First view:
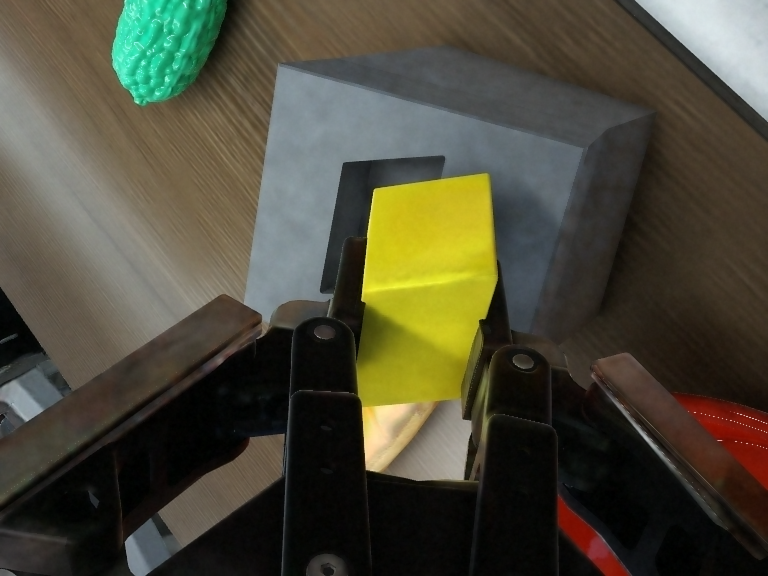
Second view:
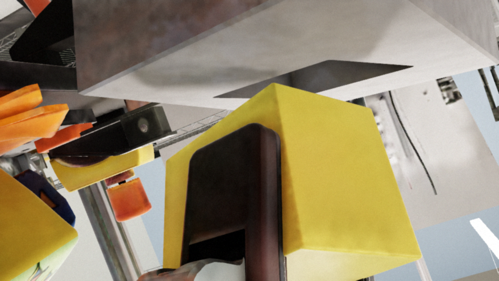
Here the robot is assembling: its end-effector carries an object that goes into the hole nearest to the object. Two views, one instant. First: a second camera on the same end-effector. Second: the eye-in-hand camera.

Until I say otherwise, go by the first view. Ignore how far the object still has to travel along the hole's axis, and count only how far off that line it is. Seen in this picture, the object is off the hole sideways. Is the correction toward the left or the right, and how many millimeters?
Toward the left, 17 mm
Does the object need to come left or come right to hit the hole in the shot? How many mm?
Left, 17 mm
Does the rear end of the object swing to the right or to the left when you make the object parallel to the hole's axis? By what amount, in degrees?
16° left
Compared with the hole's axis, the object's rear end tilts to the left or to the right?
Right
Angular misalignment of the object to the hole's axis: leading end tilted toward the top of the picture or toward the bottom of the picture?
Up
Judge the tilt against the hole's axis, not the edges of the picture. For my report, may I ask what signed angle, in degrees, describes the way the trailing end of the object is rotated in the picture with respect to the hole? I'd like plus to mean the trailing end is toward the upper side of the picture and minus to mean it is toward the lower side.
-24°
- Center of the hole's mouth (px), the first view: (378, 228)
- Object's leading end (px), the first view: (418, 242)
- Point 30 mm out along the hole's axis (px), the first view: (333, 255)
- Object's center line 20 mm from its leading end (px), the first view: (415, 295)
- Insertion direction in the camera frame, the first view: [0.37, -0.29, 0.88]
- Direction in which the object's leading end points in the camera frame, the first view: [0.07, -0.67, 0.74]
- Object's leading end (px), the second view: (264, 135)
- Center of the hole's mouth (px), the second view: (308, 82)
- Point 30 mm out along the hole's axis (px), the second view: (321, 189)
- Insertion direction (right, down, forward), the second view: [-0.11, -0.99, 0.11]
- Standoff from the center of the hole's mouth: 15 mm
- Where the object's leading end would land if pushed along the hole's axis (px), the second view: (258, 79)
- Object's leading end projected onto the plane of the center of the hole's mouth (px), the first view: (436, 229)
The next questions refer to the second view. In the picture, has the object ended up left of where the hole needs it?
Yes
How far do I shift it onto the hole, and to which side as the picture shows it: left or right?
13 mm to the right
